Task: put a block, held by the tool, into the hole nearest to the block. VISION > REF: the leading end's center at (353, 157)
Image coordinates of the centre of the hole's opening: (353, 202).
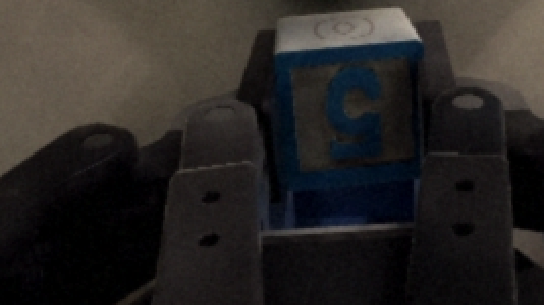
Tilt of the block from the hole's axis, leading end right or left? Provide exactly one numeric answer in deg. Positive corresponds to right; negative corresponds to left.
+2.9

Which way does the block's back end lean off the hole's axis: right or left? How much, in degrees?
Left, 2.9 degrees

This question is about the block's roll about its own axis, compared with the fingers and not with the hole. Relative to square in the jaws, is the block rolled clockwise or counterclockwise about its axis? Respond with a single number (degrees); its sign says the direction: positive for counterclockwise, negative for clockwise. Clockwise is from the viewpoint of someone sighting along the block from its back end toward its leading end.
+5.4

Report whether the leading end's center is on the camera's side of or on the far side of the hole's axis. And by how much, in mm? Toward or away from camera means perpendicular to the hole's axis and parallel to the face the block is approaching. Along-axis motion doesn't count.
Camera's side, 2.6 mm

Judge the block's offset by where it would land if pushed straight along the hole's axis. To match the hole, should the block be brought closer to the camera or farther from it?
Farther

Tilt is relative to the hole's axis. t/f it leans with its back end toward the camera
false

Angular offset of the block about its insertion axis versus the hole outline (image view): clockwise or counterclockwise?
counterclockwise

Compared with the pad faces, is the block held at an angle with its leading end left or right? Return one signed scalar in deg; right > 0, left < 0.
+0.6
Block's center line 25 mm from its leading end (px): (344, 48)
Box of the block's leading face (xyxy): [287, 126, 430, 193]
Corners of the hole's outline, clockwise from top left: (291, 163), (414, 159), (426, 247), (282, 251)
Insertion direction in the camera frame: [0.02, 0.87, 0.50]
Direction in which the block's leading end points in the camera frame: [0.07, 0.95, 0.30]
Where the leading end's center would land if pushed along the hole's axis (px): (355, 209)
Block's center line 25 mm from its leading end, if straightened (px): (350, 58)
